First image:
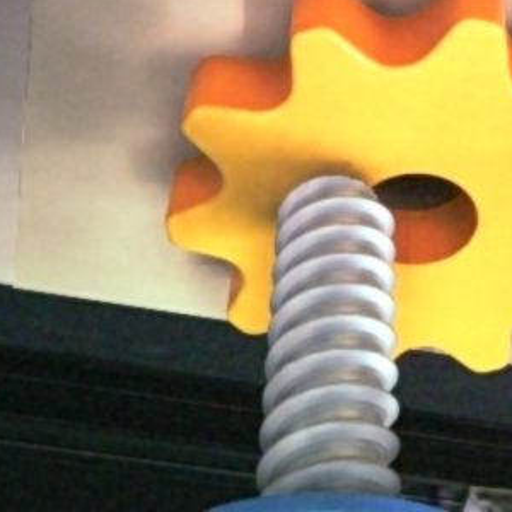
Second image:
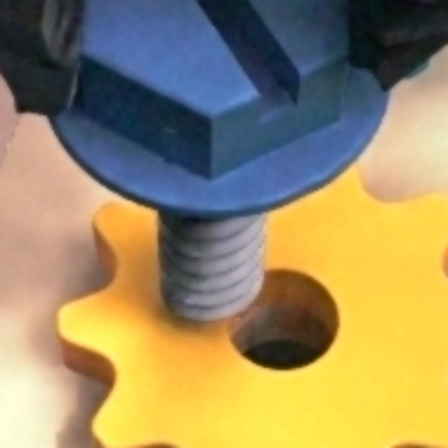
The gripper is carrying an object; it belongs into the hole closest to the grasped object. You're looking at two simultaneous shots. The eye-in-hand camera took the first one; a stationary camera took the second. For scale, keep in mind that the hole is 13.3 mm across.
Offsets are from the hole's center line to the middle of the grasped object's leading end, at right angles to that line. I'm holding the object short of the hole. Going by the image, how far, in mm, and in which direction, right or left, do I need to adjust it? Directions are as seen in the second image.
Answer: 9.0 mm, right
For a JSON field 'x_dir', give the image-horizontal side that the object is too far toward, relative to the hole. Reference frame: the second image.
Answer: left
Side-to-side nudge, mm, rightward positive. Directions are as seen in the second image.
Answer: 9.0 mm
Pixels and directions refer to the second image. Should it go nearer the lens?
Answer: Yes
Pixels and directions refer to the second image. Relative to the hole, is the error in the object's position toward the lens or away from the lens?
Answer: Away from the lens
